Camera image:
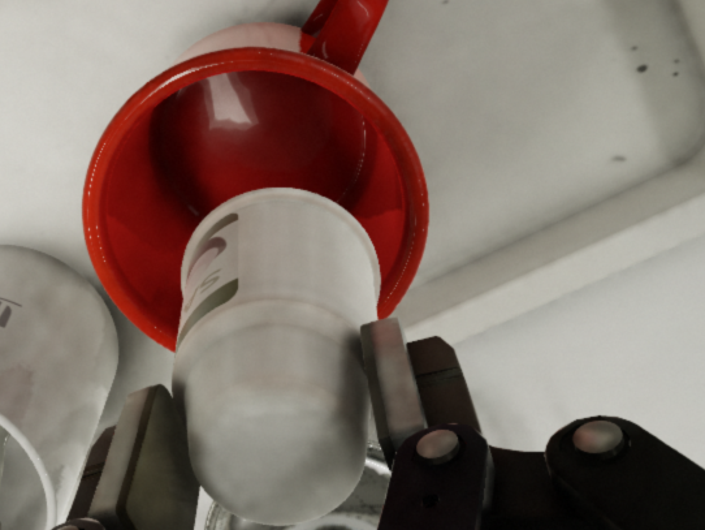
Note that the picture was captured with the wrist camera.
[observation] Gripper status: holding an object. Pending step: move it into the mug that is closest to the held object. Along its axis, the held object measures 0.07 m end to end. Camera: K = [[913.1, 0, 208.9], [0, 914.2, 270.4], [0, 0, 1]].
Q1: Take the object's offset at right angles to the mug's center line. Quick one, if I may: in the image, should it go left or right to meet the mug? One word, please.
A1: left
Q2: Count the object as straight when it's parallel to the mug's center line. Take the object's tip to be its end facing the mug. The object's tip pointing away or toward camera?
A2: toward
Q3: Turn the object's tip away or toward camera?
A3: away
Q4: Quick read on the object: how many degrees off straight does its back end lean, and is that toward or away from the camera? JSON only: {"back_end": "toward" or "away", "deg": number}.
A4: {"back_end": "away", "deg": 1.7}
